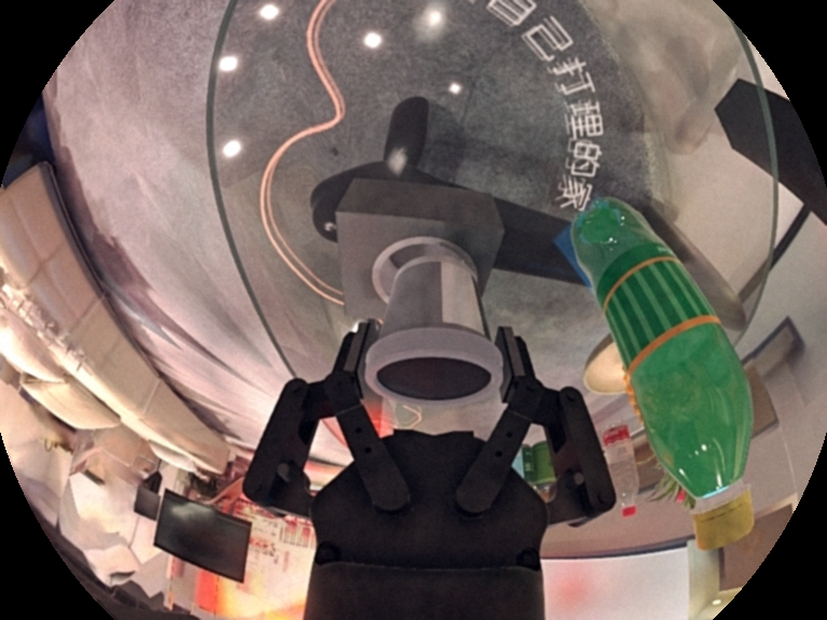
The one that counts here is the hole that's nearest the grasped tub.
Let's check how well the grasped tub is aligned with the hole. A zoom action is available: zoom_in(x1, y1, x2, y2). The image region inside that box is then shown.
zoom_in(300, 150, 560, 410)
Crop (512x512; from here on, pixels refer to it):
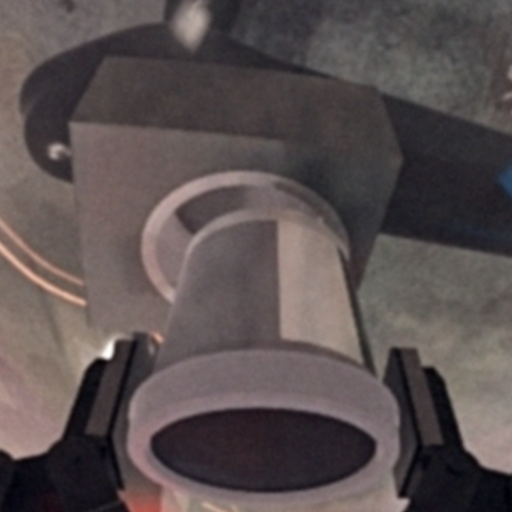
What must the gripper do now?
Tilt the grasped tub's tail end 4° toward the viewer, pivoting on its leading end. Move the grasped tub 7.1 mm to the left and 4.0 mm away from the viewer. Then guide it straight in.
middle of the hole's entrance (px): (245, 258)
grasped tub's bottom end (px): (266, 264)
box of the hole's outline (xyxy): [155, 185, 334, 317]
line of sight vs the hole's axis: 42°
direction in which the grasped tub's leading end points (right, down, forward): [0.06, -0.79, 0.61]
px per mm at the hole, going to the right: 3.0
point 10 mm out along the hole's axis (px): (244, 278)
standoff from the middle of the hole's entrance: 7.0 mm
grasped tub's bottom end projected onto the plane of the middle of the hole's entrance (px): (266, 249)
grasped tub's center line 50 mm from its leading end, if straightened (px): (265, 392)
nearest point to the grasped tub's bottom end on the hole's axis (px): (244, 272)
